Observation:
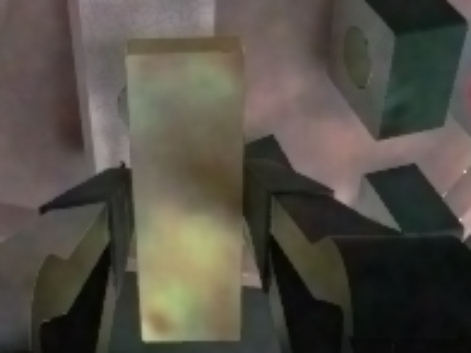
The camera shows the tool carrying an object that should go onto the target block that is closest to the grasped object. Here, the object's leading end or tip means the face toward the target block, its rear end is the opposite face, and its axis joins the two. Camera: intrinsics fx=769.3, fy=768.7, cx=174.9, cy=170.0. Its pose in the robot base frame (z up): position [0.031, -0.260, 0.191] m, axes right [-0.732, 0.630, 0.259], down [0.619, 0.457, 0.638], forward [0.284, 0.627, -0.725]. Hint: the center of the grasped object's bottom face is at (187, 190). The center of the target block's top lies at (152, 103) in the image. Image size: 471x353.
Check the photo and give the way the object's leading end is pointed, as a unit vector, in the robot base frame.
[-0.05, 0.34, -0.94]

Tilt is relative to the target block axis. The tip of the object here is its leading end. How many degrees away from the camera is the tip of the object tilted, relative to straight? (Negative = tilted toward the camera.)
17°

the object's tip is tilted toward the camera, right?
no

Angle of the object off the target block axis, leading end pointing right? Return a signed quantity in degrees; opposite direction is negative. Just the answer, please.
10

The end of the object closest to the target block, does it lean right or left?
It leans right.

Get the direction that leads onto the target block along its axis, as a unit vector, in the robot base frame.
[0.00, 0.00, -1.00]

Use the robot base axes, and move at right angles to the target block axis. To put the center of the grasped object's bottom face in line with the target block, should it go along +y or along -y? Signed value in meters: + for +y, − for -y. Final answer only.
0.000
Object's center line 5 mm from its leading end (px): (188, 201)
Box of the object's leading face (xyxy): [126, 35, 242, 317]
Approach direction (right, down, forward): [-0.26, -0.64, 0.72]
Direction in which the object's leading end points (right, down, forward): [0.01, -0.48, 0.88]
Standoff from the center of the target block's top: 0.036 m
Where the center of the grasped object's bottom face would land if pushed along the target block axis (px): (151, 103)
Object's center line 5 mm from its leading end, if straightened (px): (193, 205)
